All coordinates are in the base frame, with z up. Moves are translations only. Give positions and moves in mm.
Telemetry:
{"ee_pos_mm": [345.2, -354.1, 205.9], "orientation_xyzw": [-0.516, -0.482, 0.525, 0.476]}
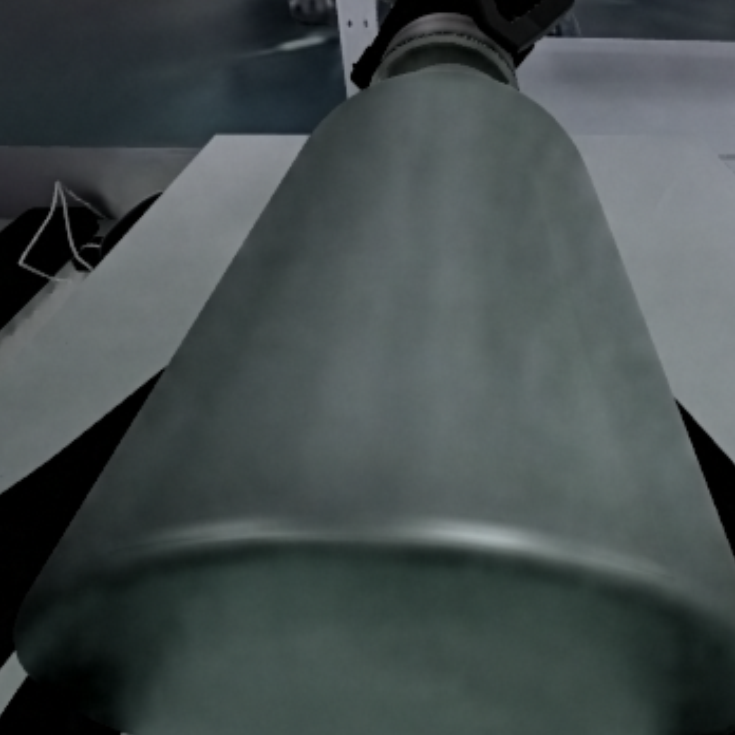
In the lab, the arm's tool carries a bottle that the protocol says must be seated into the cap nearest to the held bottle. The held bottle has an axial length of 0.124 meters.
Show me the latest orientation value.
[-0.516, -0.482, 0.525, 0.476]
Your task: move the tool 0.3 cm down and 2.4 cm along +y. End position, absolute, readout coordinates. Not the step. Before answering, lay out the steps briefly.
Now at [345.2, -354.1, 205.9]
Move by [0.0, 24.0, -3.0]
x: 345.2 + 0.0 = 345.2
y: -354.1 + 24.0 = -330.1
z: 205.9 - 3.0 = 202.9
Answer: [345.2, -330.1, 202.9]
